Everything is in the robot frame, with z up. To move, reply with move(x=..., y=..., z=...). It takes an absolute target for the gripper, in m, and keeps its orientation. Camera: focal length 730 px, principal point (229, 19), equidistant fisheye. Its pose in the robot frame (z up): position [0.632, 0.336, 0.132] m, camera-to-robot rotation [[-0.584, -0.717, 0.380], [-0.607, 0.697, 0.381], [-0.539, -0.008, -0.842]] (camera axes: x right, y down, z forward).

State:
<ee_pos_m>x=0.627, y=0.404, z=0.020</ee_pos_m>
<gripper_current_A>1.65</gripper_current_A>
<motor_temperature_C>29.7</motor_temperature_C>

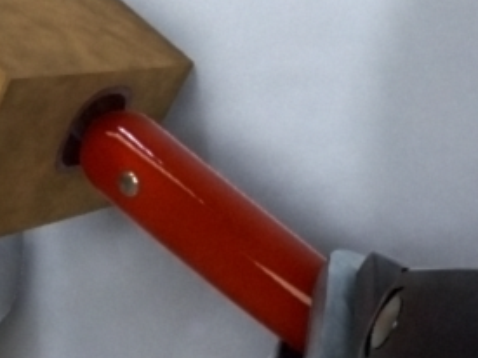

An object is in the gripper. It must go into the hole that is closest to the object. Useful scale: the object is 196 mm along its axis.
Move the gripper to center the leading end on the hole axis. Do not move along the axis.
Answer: move(x=0.627, y=0.404, z=0.020)
